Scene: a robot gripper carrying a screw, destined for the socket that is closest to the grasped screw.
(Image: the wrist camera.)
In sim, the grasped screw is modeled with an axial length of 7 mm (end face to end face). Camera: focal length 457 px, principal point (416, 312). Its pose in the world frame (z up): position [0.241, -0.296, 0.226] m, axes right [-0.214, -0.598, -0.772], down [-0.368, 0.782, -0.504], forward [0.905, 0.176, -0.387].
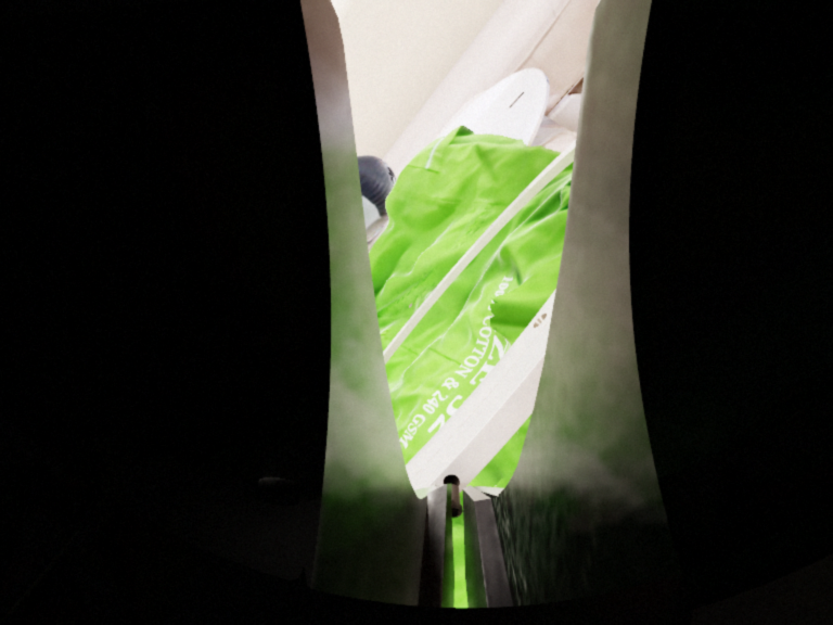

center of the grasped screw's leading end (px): (451, 489)
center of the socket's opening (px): (451, 482)
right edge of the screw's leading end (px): (459, 488)
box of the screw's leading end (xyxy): [443, 484, 459, 494]
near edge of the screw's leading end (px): (451, 484)
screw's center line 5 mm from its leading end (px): (452, 506)
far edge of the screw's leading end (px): (451, 494)
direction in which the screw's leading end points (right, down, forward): [-0.01, -0.54, 0.84]
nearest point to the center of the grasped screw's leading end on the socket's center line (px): (451, 486)
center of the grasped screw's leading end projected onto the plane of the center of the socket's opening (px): (451, 485)
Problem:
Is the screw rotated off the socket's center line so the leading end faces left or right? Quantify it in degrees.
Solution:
left, 1°
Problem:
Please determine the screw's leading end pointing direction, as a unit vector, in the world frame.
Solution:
[0.96, -0.27, -0.05]
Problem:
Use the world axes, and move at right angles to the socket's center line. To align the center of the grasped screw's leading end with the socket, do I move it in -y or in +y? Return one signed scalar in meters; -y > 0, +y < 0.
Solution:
0.0008
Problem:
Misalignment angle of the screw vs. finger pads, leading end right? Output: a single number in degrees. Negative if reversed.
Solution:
-3
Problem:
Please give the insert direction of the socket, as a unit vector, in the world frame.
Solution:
[0.95, 0.00, -0.32]
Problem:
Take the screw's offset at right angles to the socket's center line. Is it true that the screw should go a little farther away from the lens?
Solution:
No
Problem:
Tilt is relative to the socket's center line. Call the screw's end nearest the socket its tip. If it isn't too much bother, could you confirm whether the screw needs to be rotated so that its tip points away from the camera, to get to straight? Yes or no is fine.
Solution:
Yes
